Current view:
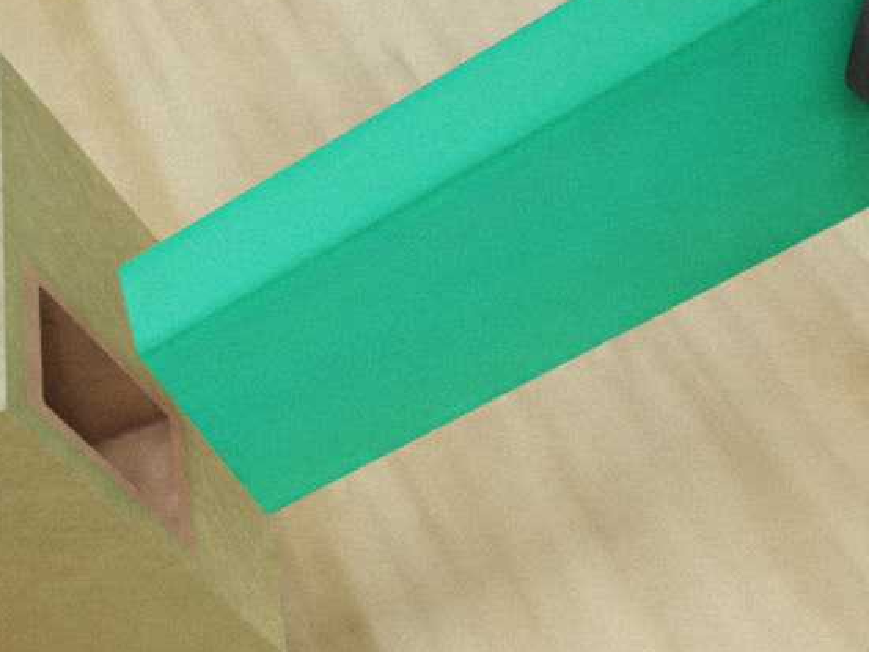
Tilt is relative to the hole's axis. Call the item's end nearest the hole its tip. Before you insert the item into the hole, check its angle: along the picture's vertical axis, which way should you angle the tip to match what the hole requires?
Up

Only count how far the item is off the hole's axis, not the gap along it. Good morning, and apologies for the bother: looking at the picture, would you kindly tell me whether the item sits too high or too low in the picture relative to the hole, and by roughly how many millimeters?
Too low, by 1.6 mm

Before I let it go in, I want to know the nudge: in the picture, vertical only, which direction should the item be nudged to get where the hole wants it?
Up

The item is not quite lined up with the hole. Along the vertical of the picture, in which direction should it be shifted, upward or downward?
Upward

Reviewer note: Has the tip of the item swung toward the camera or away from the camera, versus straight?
The tip has swung 7° toward the camera.

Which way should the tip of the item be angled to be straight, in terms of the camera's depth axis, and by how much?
Away from the camera, 7°

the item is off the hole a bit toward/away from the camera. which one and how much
toward, 1.8 mm

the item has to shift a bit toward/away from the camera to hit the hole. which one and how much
away, 1.8 mm

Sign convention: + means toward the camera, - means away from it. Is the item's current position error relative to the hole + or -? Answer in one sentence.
The error is +.
